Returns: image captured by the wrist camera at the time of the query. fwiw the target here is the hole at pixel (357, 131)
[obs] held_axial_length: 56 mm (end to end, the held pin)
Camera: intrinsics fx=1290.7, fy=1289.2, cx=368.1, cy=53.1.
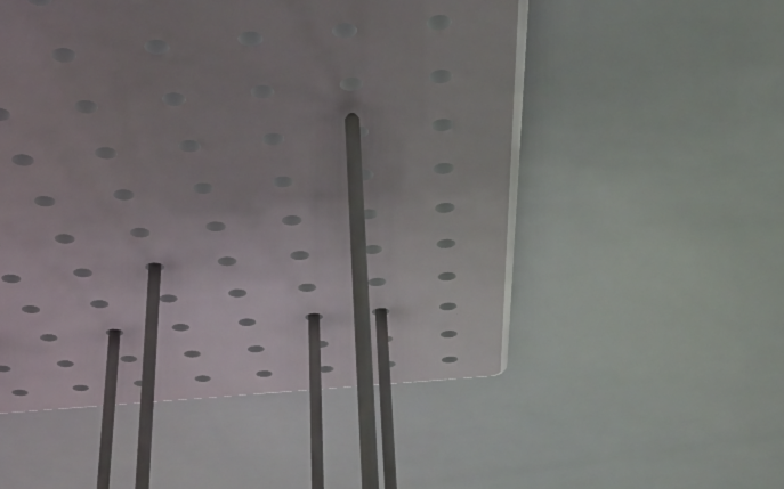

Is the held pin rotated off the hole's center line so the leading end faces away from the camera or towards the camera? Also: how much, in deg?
towards, 10 deg

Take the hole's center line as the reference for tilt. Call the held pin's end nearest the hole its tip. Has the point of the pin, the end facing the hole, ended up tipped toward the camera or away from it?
Toward the camera

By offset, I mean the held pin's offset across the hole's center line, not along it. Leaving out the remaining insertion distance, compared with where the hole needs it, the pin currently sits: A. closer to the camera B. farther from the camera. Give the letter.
A

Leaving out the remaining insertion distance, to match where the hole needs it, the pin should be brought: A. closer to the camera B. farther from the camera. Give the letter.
B
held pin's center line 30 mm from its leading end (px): (365, 380)
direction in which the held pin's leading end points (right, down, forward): [-0.05, -0.89, 0.45]
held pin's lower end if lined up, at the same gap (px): (357, 138)
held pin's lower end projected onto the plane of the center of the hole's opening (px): (351, 107)
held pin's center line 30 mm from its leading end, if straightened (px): (363, 365)
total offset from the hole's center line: 5 mm
